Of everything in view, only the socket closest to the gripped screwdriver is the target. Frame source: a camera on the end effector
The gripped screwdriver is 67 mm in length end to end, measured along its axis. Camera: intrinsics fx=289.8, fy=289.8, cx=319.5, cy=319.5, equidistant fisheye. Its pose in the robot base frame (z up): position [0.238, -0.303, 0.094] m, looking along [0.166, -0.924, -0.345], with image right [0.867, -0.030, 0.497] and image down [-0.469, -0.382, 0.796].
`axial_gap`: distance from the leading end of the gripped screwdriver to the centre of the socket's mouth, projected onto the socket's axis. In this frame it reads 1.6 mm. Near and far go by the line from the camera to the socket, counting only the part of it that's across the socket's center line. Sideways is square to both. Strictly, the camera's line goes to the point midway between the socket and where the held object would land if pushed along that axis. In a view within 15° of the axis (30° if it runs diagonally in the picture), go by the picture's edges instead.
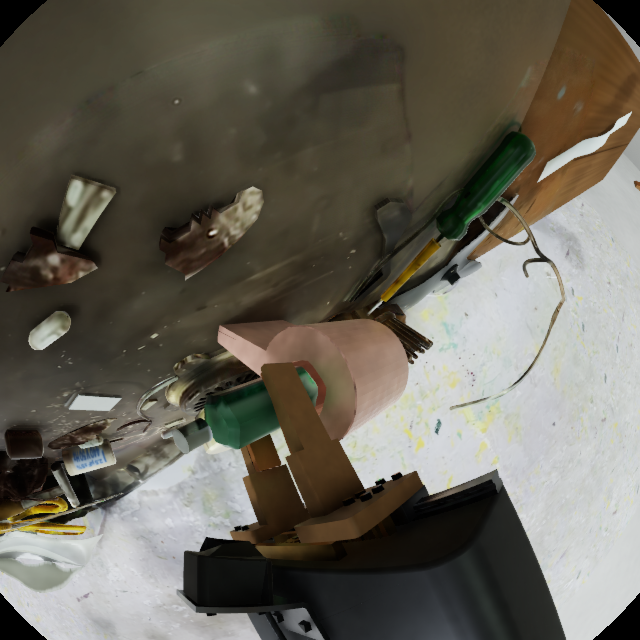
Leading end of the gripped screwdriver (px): [302, 387]
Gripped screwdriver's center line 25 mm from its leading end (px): [264, 404]
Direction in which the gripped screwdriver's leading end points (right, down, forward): [0.60, -0.13, 0.79]
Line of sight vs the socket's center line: 45.7 degrees
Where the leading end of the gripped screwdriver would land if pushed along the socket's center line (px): [305, 386]
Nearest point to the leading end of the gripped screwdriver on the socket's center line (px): [299, 389]

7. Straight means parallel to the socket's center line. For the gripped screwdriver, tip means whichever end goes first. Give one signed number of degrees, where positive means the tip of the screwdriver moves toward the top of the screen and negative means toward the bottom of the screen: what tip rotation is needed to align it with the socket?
-4.4

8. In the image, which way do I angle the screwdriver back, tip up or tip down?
Tip down

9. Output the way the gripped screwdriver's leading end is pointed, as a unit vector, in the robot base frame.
[0.71, -0.70, -0.07]

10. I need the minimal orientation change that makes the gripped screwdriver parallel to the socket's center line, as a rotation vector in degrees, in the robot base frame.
[-3, -3, -1]

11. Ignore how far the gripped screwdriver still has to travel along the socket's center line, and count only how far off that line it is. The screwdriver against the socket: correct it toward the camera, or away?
away

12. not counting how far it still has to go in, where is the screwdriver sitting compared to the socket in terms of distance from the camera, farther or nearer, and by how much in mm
nearer, 2.6 mm

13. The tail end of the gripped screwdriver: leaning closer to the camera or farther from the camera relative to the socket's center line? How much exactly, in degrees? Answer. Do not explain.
0.1 degrees closer
